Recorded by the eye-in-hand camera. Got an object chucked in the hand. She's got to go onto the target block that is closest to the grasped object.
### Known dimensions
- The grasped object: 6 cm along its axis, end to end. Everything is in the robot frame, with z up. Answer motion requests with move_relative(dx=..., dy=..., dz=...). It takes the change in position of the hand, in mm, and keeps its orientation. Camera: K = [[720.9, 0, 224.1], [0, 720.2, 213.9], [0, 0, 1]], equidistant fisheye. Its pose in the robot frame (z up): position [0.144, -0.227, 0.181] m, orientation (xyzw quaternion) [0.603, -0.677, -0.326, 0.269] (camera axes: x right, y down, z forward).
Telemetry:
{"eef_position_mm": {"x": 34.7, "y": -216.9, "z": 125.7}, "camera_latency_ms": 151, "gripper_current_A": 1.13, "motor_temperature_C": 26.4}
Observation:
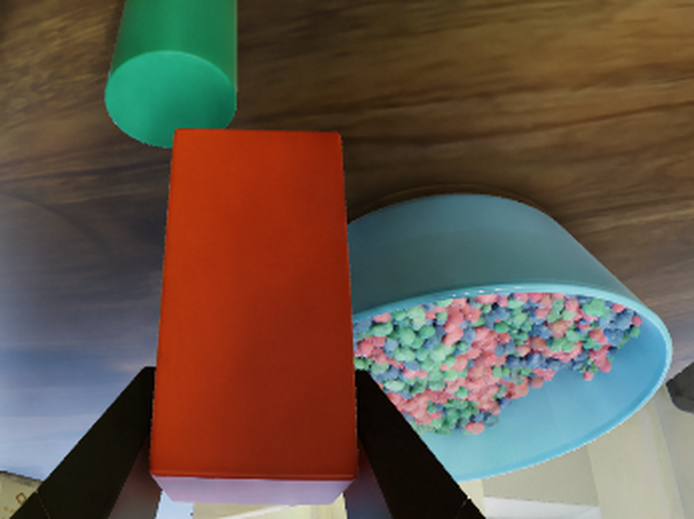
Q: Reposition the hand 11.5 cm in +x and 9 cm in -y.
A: move_relative(dx=115.0, dy=-90.0, dz=0.0)
